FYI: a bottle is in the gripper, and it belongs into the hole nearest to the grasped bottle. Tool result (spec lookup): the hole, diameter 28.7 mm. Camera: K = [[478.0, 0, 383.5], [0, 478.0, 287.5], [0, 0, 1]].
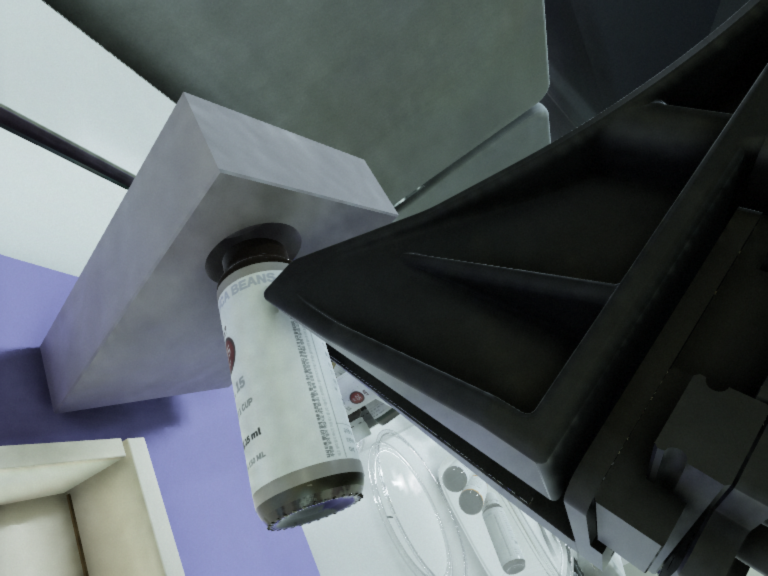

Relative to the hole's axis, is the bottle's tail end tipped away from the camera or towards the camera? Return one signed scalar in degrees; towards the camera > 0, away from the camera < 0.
6

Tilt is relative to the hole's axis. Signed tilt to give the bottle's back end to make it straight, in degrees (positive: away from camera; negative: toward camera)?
+6°

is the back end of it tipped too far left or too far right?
left

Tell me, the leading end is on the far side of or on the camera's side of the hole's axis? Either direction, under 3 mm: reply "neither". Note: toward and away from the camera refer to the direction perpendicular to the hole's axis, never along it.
neither

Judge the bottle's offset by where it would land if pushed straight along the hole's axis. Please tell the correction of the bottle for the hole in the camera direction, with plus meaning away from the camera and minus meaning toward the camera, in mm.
+2 mm

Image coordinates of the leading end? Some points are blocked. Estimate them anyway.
(255, 259)

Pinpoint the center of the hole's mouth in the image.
(255, 255)

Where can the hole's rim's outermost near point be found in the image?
(243, 228)

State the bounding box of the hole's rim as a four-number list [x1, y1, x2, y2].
[205, 222, 301, 285]

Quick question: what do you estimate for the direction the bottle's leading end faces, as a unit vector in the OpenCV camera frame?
[-0.32, -0.80, 0.51]

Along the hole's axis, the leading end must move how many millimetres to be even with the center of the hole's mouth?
2 mm

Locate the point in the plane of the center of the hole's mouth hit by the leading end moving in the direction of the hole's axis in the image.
(252, 253)

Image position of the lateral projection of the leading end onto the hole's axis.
(257, 261)
